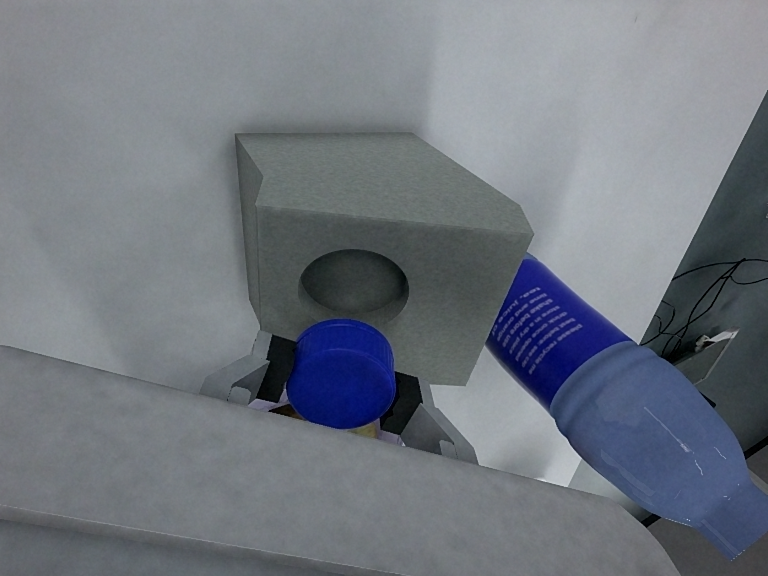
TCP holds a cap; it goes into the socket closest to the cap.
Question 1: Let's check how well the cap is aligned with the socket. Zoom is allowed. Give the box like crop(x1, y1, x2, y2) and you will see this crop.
crop(210, 170, 450, 410)
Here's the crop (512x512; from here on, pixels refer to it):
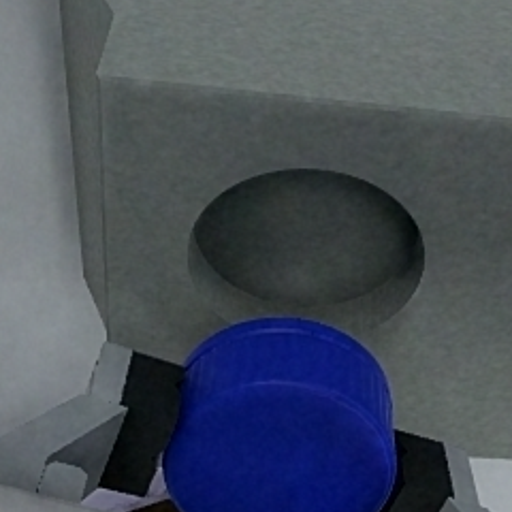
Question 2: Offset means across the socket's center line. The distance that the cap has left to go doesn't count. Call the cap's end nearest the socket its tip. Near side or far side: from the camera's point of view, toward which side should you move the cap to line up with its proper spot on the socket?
Near side
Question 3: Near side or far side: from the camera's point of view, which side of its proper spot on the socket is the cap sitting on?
Far side
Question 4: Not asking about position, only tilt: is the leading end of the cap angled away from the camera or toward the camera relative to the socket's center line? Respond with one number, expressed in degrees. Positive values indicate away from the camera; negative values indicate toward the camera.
12
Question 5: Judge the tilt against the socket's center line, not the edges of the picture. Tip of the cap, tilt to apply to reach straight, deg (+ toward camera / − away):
12°
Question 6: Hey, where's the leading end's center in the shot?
x=281, y=406
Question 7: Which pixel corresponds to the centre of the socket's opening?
x=306, y=263
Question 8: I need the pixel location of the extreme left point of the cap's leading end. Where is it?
x=170, y=406
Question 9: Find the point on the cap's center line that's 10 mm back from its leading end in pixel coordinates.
x=280, y=443
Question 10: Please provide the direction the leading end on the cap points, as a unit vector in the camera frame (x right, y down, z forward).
[-0.06, -0.50, 0.86]
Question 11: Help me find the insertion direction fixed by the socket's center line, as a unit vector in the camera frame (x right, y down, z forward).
[-0.05, -0.67, 0.74]
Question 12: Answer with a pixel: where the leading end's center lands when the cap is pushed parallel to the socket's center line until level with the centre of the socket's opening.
x=284, y=325
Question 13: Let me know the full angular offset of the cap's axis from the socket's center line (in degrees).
12
